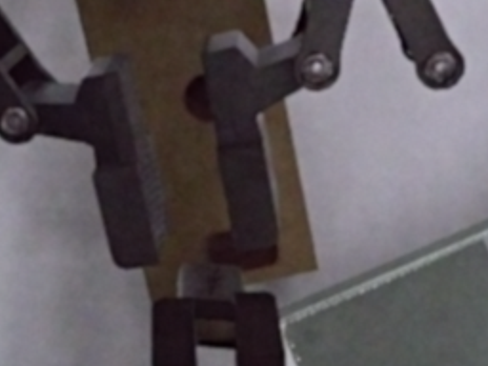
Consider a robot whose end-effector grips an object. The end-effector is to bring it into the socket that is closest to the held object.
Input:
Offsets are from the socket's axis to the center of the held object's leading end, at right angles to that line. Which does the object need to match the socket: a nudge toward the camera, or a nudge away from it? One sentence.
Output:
It needs a nudge away from the camera.
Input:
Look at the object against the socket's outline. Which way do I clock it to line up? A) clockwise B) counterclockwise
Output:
B
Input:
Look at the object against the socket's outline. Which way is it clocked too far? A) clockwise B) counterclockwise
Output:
A
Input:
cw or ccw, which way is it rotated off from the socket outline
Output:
cw
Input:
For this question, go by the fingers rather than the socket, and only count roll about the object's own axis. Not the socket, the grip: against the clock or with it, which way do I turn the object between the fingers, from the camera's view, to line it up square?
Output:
against
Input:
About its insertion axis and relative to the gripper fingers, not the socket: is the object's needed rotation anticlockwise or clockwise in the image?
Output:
anticlockwise
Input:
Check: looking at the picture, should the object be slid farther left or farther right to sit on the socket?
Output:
Farther right
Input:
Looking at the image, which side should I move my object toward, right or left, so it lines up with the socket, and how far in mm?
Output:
Right, 8.0 mm
